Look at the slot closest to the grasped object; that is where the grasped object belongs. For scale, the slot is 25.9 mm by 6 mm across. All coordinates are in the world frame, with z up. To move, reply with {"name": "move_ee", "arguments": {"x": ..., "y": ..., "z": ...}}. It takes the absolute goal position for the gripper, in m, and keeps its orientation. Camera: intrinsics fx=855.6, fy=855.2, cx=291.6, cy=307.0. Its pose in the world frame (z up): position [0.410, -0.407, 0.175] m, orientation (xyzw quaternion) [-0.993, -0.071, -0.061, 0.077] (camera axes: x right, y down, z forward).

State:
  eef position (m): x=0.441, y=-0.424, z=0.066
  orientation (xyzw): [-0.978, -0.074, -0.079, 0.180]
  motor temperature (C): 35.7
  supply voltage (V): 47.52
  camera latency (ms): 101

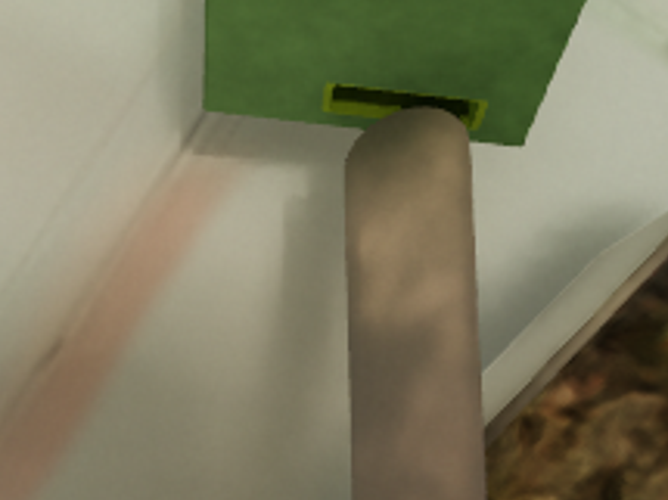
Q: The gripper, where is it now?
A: x=0.441, y=-0.424, z=0.066
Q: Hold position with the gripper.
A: {"name": "move_ee", "arguments": {"x": 0.441, "y": -0.424, "z": 0.066}}
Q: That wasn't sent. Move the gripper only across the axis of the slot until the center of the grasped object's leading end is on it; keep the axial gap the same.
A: {"name": "move_ee", "arguments": {"x": 0.442, "y": -0.426, "z": 0.063}}
